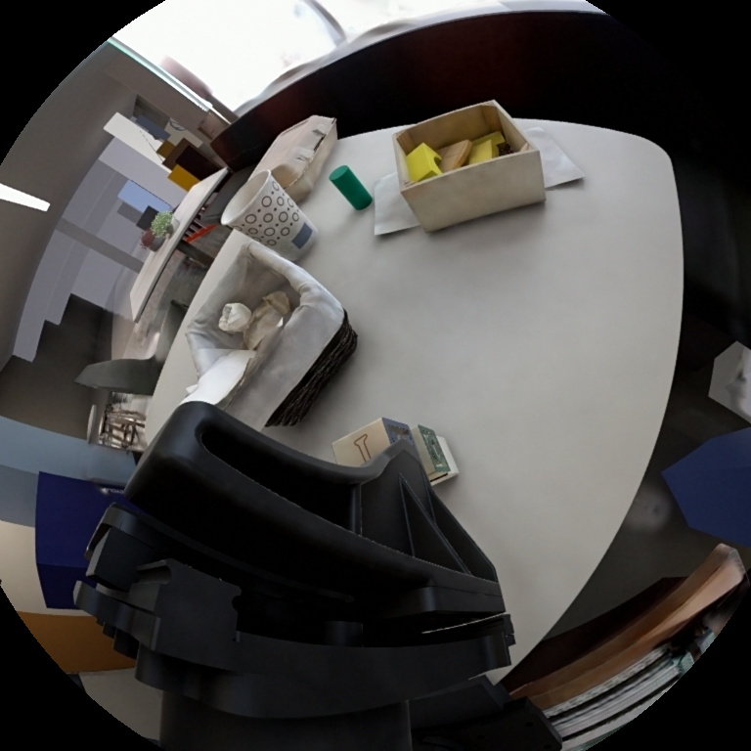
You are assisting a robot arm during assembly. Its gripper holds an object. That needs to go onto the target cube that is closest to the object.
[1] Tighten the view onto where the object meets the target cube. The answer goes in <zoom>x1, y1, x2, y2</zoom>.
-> <zoom>330, 380, 470, 520</zoom>
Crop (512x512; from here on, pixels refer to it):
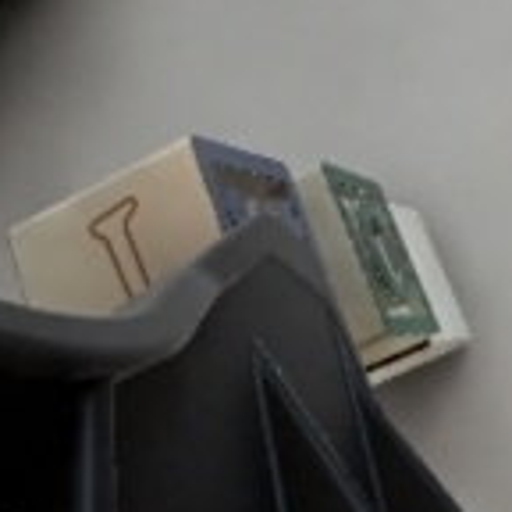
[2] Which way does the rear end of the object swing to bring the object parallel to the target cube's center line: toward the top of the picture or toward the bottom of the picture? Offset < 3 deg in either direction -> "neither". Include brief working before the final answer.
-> Leading end at (233,296)
30 mm back along its center line: (121,292)
If it were straight, that would be at (128,289)
The difference has a component of 3.1 px toward the bottom of the picture
At about 8.01 px/mm, that's 3.1 / 8.01 = 0.4 mm
Its rear end leans asin(0.4 / 30) = 1° that way, so its leading end points toward the top of the picture
Answer: neither
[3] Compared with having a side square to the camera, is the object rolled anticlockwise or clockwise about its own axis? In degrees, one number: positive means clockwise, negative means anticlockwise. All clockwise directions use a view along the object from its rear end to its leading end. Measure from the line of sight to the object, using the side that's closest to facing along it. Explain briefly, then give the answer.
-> Across its leading end, its midline runs from (202,206) to (266,391)
Square to the camera, that would run from (237,197) to (229,396)
So it's rolled about 24° anticlockwise
Answer: -24
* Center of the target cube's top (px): (270,285)
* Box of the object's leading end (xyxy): [123, 162, 358, 424]
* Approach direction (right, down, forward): [0.49, 0.28, 0.83]
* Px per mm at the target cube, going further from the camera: 5.9
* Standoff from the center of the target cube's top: 10.4 mm
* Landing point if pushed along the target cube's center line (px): (262,298)
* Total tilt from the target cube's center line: 2 deg
